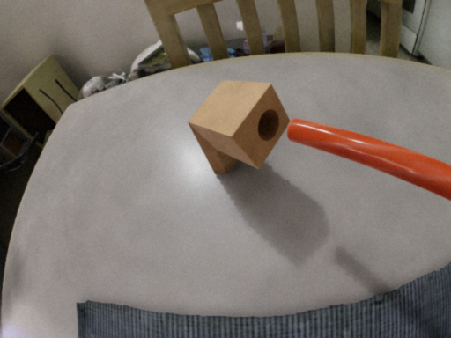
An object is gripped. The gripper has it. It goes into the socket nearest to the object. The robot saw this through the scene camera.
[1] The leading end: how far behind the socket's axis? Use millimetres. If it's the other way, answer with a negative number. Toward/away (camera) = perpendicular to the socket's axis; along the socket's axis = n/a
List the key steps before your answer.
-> Leading end at [293, 129], socket at [269, 125]
Gap along the axis ≈ 12.9 mm
Pushed straight in, it lands at [266, 122]
Its miss has a component of 3.2 px toward the viewer
Scale that way ≈ 1.53 px/mm
Offset = 3.2 / 1.53 = 2.1 mm
So: -2.1
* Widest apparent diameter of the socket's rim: 32 px
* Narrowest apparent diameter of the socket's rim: 20 px
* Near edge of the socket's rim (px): [258, 122]
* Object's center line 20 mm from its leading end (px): [344, 143]
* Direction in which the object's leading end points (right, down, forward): [-0.61, -0.32, 0.73]
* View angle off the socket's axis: 52°
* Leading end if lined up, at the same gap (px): [295, 132]
